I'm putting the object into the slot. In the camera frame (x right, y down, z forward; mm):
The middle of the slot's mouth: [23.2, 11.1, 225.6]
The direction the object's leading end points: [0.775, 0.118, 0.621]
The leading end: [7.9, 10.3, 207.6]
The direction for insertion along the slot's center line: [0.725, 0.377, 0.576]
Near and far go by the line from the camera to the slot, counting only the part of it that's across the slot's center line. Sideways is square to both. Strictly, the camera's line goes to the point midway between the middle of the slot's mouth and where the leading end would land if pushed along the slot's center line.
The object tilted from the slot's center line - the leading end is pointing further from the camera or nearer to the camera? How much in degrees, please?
5° further

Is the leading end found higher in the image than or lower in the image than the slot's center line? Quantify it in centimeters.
0.64 cm lower

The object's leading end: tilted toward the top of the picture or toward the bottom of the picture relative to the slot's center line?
Up

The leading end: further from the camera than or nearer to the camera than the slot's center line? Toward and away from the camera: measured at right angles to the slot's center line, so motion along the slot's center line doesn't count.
Nearer
